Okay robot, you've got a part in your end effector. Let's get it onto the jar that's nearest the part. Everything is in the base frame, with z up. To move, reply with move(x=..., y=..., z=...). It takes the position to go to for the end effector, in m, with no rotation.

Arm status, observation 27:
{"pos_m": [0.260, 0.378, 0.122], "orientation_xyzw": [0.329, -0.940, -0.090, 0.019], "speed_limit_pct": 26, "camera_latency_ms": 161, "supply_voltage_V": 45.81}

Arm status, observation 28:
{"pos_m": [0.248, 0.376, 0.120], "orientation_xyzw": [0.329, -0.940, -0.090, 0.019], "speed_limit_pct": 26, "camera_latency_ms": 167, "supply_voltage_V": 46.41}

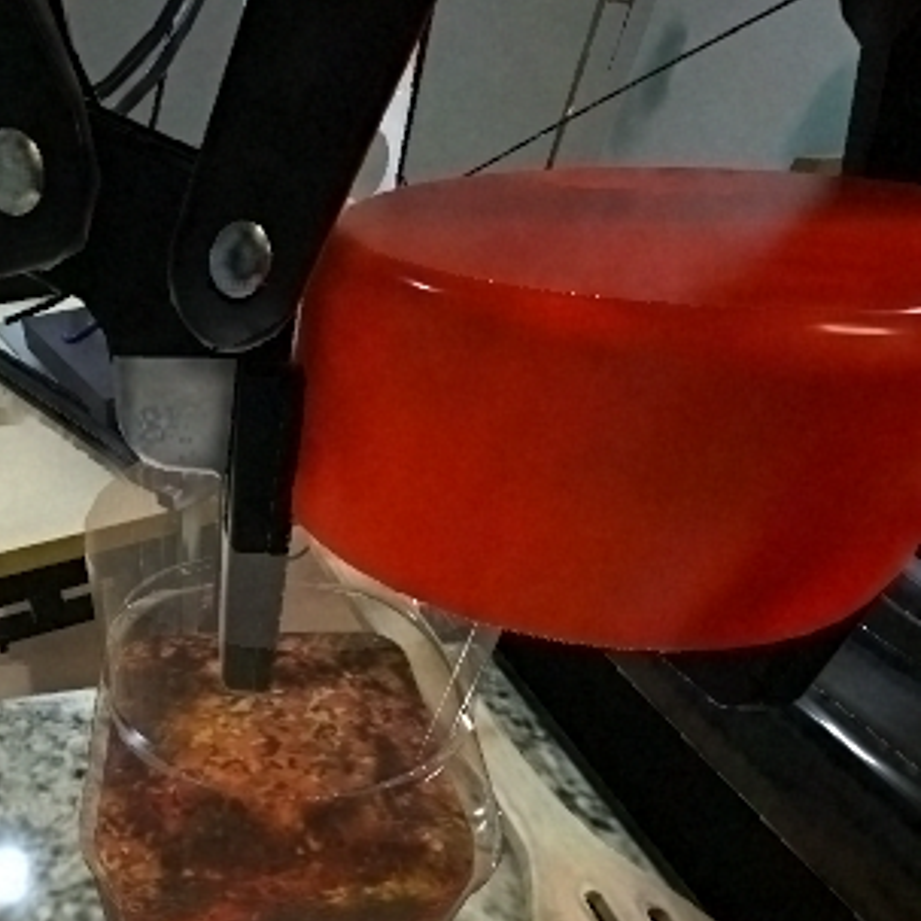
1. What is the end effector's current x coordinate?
0.248
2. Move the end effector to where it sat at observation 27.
move(x=0.260, y=0.378, z=0.122)
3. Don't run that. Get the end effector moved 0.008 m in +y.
move(x=0.248, y=0.384, z=0.120)
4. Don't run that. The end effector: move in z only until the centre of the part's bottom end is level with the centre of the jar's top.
move(x=0.248, y=0.376, z=0.117)
